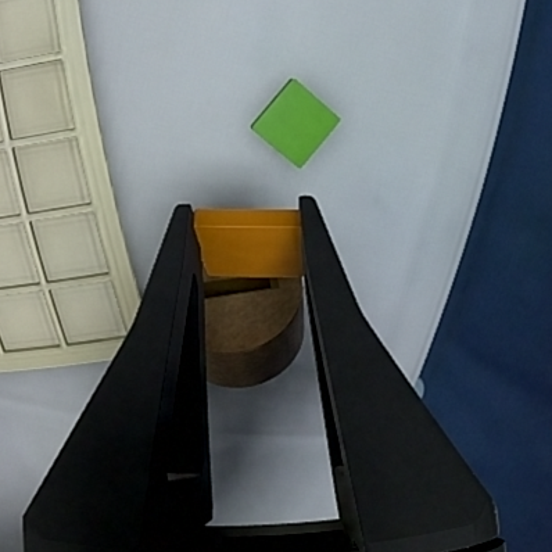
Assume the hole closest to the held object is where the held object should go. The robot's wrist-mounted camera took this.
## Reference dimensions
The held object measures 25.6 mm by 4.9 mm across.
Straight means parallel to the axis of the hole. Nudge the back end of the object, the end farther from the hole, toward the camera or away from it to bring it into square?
Away from it

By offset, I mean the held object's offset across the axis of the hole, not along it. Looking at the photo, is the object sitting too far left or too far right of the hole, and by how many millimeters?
Too far right, 9 mm

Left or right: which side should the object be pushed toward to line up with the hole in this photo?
left

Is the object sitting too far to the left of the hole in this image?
No

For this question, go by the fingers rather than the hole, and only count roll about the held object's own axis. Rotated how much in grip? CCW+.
-5.3°

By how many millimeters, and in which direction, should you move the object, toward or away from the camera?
13 mm away from the camera

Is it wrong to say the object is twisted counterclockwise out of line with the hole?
Yes

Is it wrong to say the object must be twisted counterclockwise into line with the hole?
No

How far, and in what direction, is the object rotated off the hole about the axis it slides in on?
11.9 degrees clockwise
